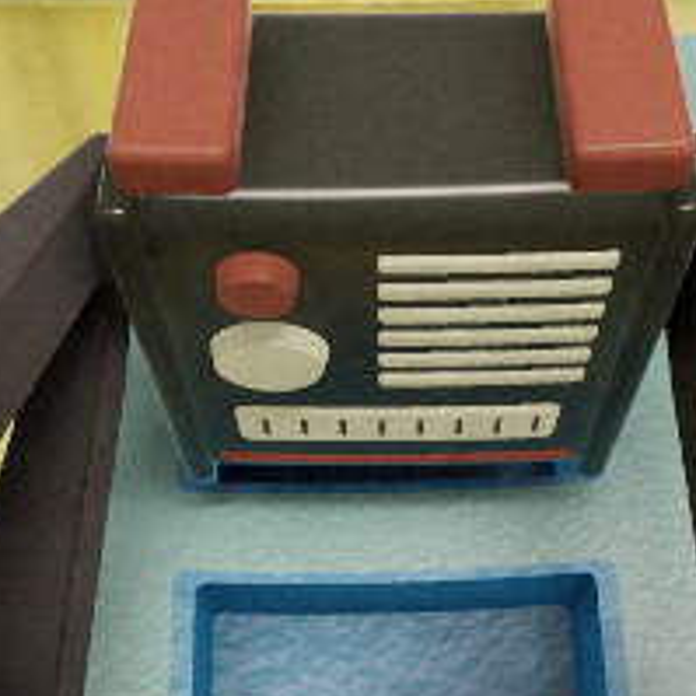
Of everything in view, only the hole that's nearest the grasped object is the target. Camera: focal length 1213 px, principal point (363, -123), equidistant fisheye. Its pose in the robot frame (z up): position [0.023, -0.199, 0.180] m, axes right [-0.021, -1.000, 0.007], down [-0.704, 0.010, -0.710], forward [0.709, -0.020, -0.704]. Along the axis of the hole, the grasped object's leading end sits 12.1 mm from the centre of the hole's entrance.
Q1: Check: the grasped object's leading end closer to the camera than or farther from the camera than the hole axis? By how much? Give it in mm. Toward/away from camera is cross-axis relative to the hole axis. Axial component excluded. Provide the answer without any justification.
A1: 5.3 mm closer
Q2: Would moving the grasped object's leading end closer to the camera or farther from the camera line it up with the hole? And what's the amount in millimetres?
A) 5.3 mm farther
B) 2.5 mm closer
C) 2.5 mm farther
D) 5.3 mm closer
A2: A
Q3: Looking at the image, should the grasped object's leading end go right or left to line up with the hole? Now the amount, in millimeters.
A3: 0.7 mm left
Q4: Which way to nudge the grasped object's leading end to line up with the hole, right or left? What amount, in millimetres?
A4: 0.7 mm left
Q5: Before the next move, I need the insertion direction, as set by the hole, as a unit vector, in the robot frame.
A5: [0.00, 0.00, -1.00]
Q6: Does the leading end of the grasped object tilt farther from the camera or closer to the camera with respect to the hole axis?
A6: closer
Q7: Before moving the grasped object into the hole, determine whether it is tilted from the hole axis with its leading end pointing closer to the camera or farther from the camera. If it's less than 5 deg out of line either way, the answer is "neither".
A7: neither
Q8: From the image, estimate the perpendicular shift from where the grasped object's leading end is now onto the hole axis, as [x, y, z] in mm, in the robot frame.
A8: [5.4, 0.1, 0.0]
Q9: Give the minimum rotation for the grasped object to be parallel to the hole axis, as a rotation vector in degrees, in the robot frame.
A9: [1, -4, 0]
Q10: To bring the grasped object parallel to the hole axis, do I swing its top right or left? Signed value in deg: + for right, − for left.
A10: +1
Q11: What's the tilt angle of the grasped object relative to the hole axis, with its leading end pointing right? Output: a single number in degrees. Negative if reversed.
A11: +1
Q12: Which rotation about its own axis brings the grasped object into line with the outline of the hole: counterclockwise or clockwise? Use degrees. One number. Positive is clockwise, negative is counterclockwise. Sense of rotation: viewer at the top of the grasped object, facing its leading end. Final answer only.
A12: -1
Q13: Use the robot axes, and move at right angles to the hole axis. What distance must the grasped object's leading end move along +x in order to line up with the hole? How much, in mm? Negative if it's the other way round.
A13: +5.4
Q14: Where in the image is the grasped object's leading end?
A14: (395, 394)
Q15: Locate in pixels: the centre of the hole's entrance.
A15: (390, 389)
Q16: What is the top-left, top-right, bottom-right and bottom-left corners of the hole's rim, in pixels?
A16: (207, 302), (565, 295), (585, 472), (198, 481)
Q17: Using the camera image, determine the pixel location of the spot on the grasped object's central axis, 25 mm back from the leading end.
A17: (397, 296)
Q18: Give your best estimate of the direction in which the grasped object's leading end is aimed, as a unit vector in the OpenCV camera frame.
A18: [0.01, 0.76, 0.65]
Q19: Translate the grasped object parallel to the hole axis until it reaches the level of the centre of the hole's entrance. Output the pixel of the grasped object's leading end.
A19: (392, 426)
